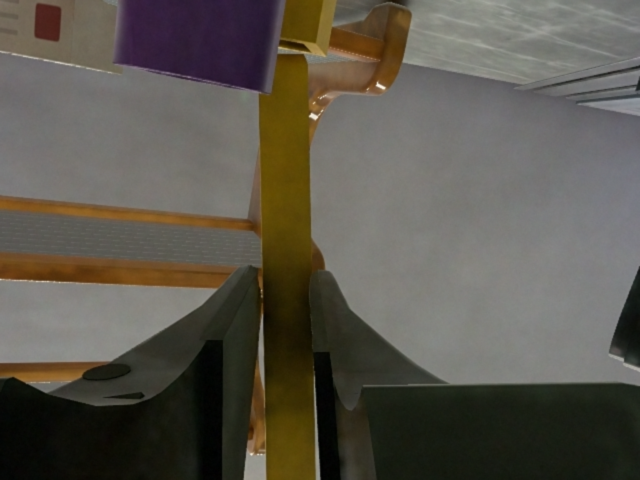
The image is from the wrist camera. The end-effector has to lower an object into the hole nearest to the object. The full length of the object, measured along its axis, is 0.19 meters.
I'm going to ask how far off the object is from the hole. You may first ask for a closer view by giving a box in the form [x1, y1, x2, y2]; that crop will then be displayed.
[170, 0, 450, 280]
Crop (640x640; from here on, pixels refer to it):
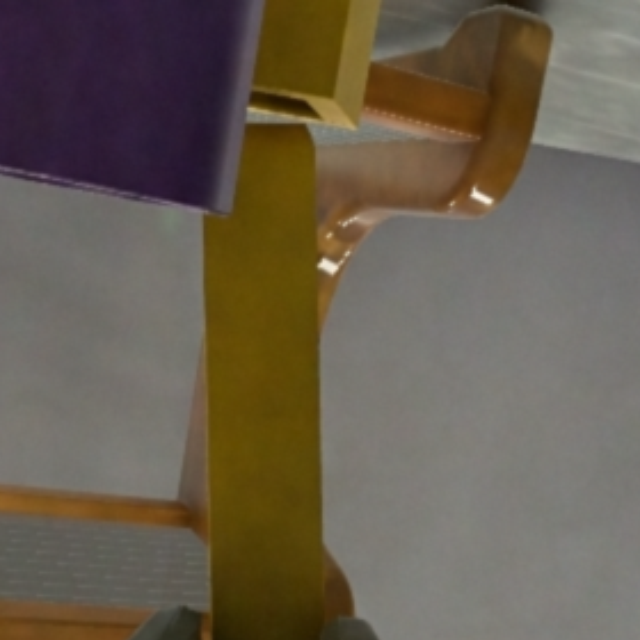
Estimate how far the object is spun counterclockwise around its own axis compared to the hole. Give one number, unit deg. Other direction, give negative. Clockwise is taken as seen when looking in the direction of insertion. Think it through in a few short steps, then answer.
Across its leading end, its midline runs from [205, 137] to [307, 139]
Matched to the hole, that would run from [207, 141] to [306, 135]
So it's rolled about 11° clockwise
=> -11
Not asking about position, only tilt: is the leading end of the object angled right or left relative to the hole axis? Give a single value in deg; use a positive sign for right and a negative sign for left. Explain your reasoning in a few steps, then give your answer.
Leading end at [256, 138]
50 mm back along its center line: [264, 527]
If it were straight, that would be at [196, 513]
The difference has a component of 65.8 px right
At about 7.54 px/mm, that's 65.8 / 7.54 = 8.7 mm
Its back end leans asin(8.7 / 50) = 10° that way, so its leading end points left
=> -10
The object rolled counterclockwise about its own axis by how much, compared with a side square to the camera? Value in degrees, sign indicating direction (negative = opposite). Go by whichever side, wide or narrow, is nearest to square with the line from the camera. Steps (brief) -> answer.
Across its leading end, its midline runs from [205, 137] to [307, 139]
Square to the camera, that would run from [205, 138] to [307, 138]
So it's rolled about 1° clockwise
=> -1
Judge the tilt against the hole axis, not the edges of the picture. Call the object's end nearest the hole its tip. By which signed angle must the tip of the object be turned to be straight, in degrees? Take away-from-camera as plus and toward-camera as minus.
-15°
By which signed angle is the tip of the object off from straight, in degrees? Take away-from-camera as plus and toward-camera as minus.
+15°
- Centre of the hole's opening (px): [246, 98]
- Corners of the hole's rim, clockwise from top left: [164, 75], [301, 99], [321, 119], [198, 97]
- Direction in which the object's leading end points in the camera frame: [-0.02, -1.00, 0.00]
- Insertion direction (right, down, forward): [0.18, -0.96, -0.23]
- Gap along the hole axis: 4.5 mm
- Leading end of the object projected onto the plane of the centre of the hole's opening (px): [262, 102]
